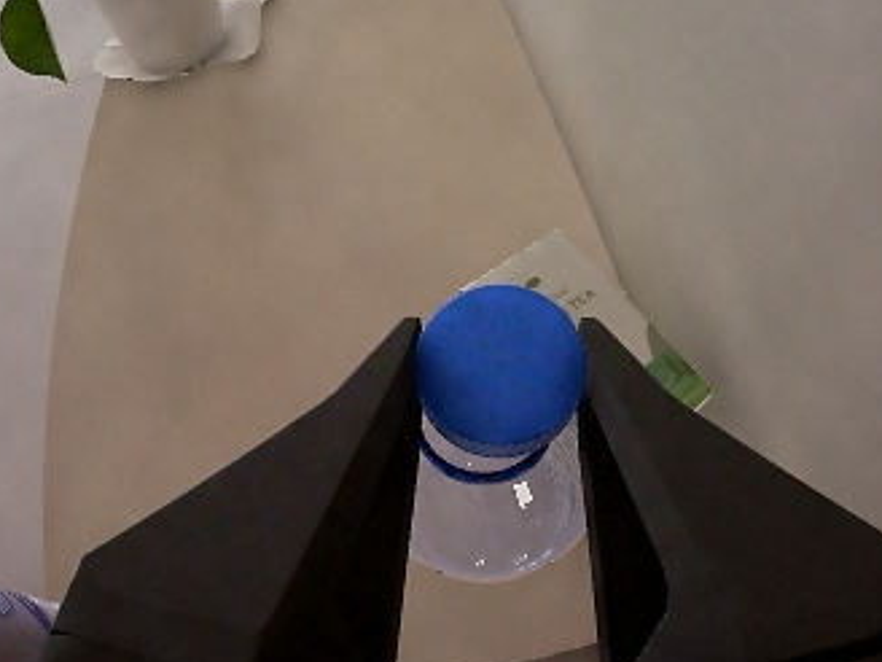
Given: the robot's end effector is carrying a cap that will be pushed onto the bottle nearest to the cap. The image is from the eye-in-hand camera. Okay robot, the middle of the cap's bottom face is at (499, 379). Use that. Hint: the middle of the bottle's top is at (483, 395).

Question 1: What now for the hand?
Tilt the cap's rear end 5° away from the camera, pivoting on its leading end. Move the cap 3.0 mm left and 1.8 mm towards the camera. Then guide it straight on.
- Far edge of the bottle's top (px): (484, 333)
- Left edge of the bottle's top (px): (414, 393)
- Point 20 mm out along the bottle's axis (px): (482, 357)
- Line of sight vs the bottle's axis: 18°
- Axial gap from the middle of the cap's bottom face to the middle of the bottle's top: 4.1 mm
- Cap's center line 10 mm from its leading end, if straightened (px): (500, 360)
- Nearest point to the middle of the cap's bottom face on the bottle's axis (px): (483, 388)
